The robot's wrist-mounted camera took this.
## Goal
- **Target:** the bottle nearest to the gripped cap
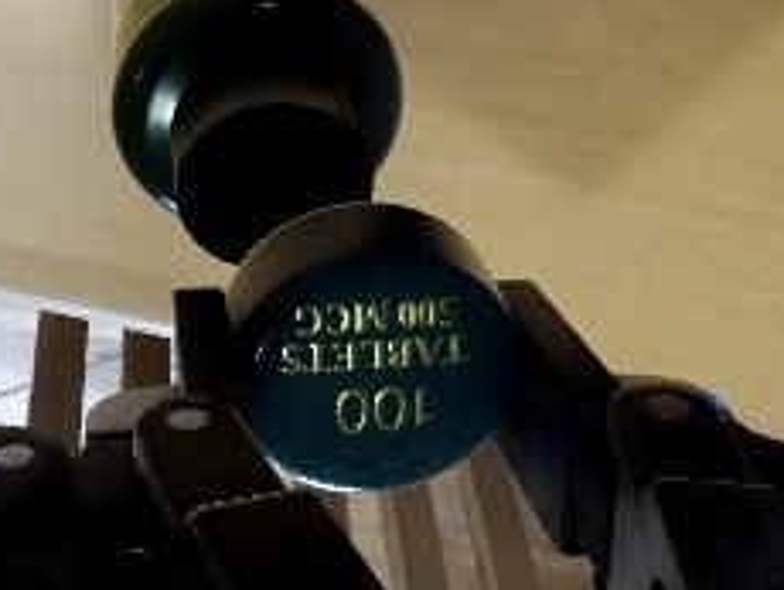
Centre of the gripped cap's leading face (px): (357, 318)

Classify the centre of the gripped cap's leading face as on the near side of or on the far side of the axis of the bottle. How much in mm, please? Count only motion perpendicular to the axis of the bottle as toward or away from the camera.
Far side, 11.1 mm

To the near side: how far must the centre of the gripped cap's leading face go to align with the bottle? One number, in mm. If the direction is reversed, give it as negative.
11.1
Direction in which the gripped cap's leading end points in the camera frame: [0.00, -0.46, 0.89]

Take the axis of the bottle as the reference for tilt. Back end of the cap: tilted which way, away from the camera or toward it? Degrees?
Toward the camera, 4.5°
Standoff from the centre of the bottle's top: 20.4 mm
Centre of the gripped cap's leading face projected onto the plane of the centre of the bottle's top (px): (334, 235)

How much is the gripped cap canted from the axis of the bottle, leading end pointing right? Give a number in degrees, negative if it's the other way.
1.1
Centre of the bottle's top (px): (274, 190)

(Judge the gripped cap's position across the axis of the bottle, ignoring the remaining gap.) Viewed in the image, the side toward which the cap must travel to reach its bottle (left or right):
Left

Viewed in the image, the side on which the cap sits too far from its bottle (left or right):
Right
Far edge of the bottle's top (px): (294, 267)
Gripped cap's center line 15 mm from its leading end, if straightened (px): (377, 391)
